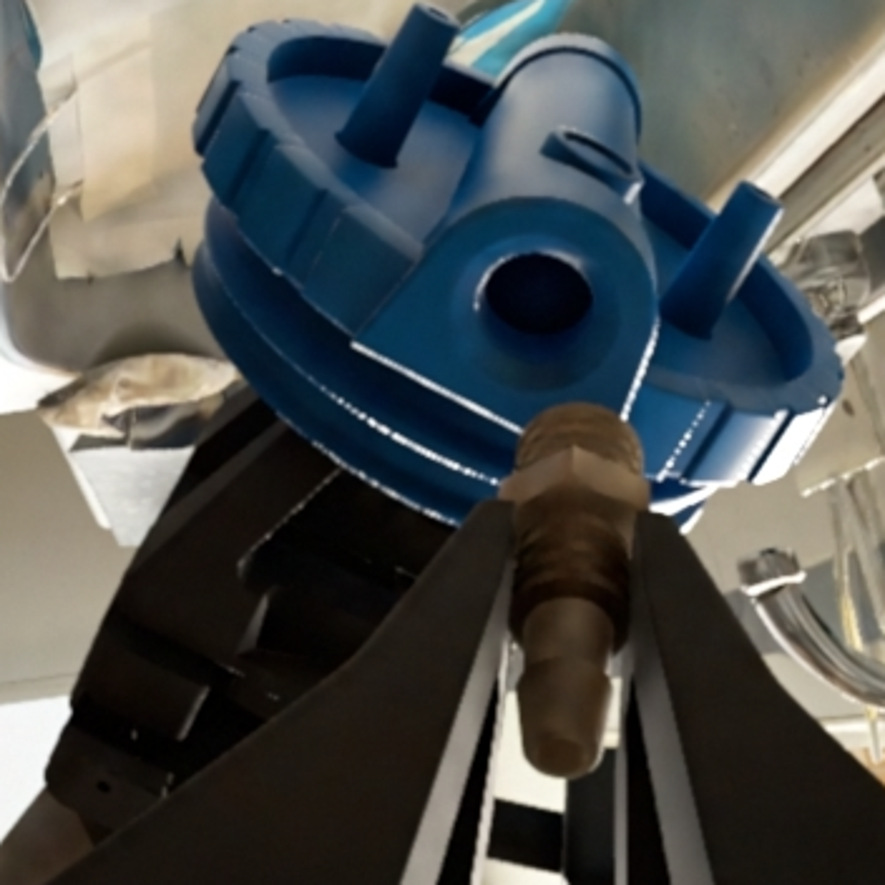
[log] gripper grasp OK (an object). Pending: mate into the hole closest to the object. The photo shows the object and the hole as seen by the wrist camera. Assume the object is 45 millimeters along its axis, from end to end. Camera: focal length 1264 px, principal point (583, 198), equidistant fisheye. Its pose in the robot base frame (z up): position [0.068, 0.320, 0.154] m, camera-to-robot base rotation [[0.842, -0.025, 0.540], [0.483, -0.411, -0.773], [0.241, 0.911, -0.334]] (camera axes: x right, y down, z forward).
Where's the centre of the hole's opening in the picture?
(534, 315)

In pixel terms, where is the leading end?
(579, 453)

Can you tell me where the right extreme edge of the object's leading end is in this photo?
(642, 459)

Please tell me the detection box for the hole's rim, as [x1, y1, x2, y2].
[459, 243, 610, 383]

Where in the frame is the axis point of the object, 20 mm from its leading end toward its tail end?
(572, 567)

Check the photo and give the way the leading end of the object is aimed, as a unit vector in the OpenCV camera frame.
[0.03, -0.35, 0.93]

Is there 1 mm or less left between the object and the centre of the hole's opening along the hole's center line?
No

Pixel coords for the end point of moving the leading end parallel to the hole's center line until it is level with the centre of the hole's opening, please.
(582, 394)

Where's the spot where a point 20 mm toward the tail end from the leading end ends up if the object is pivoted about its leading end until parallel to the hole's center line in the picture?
(574, 556)

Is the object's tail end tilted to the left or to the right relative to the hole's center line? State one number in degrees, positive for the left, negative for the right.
0

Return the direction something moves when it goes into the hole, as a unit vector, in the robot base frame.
[0.54, -0.61, -0.58]

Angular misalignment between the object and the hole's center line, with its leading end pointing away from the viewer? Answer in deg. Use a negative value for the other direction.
-4

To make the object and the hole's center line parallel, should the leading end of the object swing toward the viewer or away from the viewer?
Away

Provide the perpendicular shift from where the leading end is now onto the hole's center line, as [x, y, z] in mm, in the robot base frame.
[-5.9, 3.4, -9.1]

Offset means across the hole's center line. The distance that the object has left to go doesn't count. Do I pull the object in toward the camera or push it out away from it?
Pull it in toward the camera, 9 mm.

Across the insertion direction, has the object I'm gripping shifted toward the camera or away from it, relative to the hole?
It has shifted away from the camera.

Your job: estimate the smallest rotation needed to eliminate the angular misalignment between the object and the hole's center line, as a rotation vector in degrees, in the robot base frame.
[-3, -2, -1]
